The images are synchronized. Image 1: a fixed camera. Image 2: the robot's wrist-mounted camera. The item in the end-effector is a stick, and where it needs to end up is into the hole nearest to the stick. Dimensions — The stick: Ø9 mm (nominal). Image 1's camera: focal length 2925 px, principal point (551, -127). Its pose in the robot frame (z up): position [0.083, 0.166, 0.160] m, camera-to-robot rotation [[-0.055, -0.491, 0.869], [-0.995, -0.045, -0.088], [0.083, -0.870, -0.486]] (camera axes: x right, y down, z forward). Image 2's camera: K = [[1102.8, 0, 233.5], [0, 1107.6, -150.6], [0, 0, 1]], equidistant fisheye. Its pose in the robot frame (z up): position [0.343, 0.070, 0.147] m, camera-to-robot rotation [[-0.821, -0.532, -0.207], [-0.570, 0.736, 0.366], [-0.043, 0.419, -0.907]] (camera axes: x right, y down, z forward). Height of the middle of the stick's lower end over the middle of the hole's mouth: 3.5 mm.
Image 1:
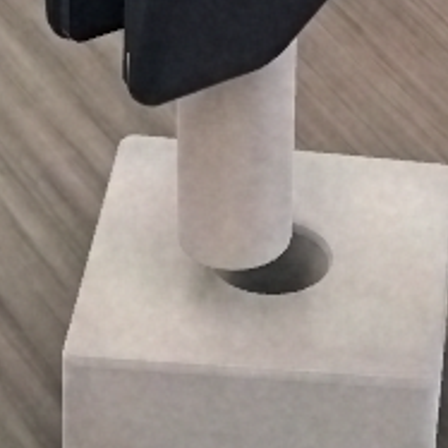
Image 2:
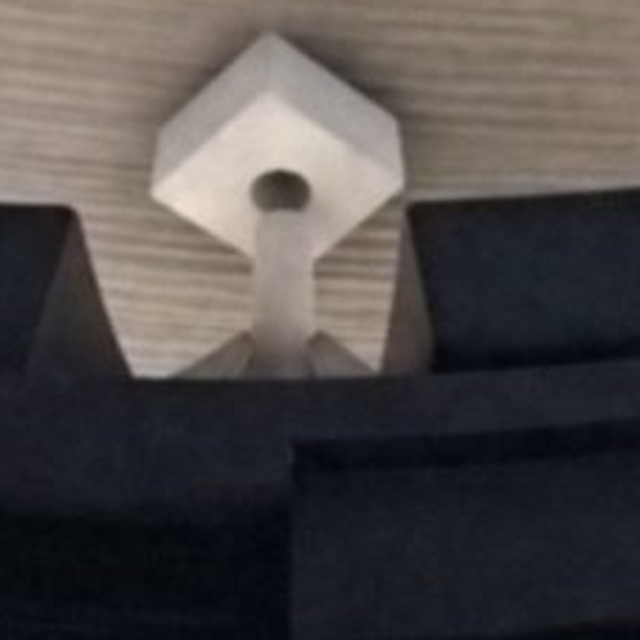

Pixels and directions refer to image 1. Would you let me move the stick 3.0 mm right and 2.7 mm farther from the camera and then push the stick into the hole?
Yes. It's already straight, so go ahead.
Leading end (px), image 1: (234, 237)
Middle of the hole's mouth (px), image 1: (271, 253)
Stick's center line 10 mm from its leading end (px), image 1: (235, 133)
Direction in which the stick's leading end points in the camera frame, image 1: [-0.06, 0.86, 0.50]
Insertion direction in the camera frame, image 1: [-0.08, 0.87, 0.49]
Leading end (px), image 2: (283, 228)
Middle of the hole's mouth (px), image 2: (280, 194)
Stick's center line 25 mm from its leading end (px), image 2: (282, 352)
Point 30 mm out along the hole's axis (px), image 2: (278, 339)
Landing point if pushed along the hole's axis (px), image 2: (283, 212)
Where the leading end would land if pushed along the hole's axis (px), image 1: (232, 273)
